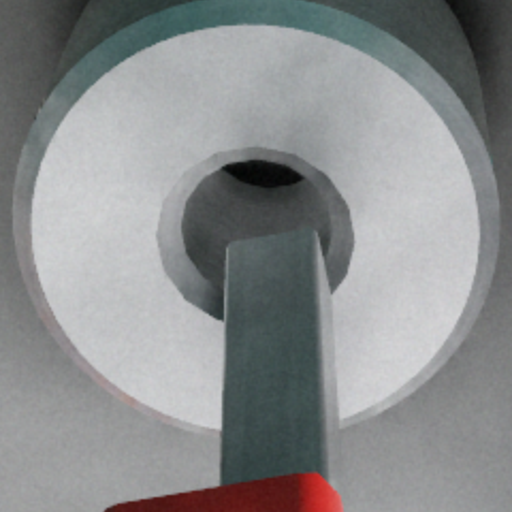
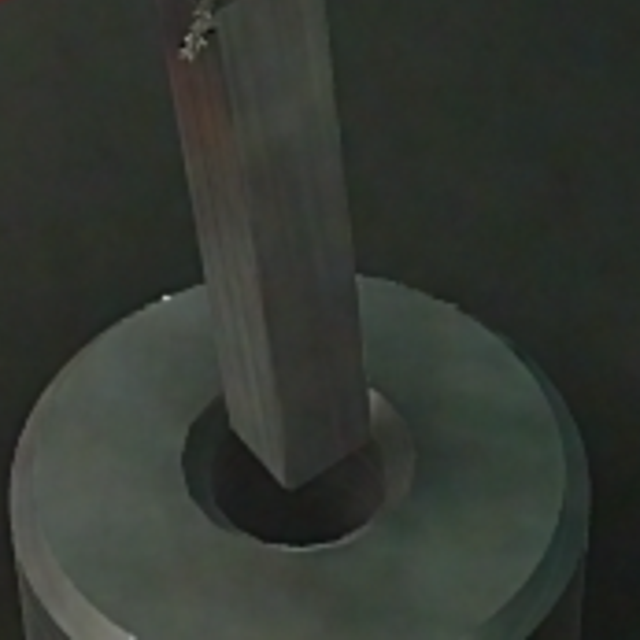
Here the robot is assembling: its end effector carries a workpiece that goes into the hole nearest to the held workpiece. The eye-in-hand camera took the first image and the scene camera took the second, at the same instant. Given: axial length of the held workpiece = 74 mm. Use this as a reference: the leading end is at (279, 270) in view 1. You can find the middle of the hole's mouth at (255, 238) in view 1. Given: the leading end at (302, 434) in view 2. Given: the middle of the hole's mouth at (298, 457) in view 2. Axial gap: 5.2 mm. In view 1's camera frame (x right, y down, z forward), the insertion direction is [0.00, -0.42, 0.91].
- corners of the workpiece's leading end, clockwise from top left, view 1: (224, 239), (316, 223), (332, 300), (243, 316)
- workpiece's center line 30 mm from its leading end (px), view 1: (283, 481)
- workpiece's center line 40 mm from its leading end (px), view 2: (245, 41)
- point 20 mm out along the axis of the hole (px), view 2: (294, 265)
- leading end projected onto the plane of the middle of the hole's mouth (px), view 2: (303, 481)
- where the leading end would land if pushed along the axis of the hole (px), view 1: (281, 245)
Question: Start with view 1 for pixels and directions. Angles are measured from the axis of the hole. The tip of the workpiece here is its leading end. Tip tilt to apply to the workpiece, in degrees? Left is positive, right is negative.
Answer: -3°
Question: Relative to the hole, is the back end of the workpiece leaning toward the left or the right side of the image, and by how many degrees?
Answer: Toward the right side, 3 degrees
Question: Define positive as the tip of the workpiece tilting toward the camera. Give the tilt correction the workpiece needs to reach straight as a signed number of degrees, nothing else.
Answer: -6
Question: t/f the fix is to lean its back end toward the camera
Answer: true
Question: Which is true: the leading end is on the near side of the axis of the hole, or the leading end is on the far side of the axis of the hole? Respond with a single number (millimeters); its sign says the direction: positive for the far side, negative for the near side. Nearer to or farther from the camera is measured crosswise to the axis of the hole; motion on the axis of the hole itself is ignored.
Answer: 0.4
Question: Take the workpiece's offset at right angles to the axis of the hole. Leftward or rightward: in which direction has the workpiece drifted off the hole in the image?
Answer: Rightward
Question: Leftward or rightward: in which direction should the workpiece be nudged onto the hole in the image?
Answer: Leftward
